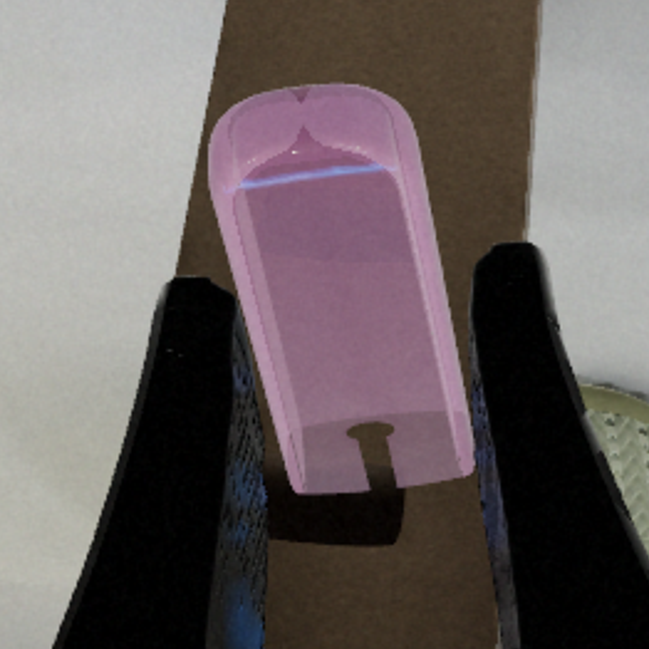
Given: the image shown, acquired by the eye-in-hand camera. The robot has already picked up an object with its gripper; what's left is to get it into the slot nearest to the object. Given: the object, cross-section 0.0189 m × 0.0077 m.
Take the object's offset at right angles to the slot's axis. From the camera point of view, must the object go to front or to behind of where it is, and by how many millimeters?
To behind, 2.8 mm
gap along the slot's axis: 16.3 mm

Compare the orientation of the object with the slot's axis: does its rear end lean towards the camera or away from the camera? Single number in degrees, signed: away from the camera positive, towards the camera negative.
-1

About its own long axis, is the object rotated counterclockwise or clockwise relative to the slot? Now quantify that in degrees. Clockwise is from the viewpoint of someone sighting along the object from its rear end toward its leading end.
12° counterclockwise

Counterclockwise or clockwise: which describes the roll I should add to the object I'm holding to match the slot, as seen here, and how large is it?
Clockwise, 12°.
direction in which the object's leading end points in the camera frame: [0.10, 0.50, 0.86]
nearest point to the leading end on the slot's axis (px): [292, 448]
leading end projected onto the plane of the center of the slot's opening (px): [389, 501]
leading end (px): [380, 451]

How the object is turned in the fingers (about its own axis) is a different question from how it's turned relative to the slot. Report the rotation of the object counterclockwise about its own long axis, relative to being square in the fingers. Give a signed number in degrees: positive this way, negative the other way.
+3
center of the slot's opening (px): [309, 498]
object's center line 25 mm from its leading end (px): [360, 362]
